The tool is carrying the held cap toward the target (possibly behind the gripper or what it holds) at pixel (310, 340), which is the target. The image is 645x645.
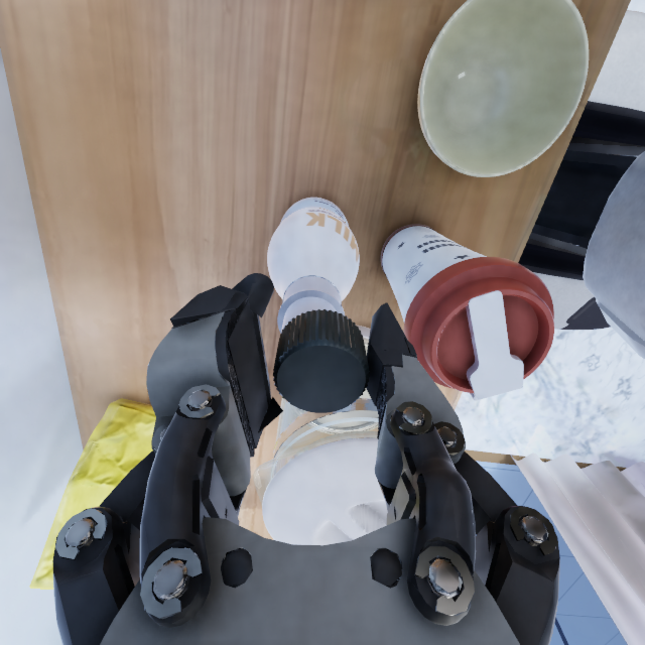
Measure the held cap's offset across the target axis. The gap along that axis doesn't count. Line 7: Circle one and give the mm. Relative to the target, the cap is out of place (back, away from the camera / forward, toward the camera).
Forward, toward the camera, 8.0 mm
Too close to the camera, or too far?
Too close.
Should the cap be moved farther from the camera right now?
Yes
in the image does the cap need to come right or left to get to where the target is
left
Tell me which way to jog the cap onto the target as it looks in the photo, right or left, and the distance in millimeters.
Left, 4.2 millimeters
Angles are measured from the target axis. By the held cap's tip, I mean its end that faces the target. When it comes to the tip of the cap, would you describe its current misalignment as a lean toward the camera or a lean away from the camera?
Toward
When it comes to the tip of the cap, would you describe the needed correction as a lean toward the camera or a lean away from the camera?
Away
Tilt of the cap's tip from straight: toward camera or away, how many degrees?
Toward, 5.0°
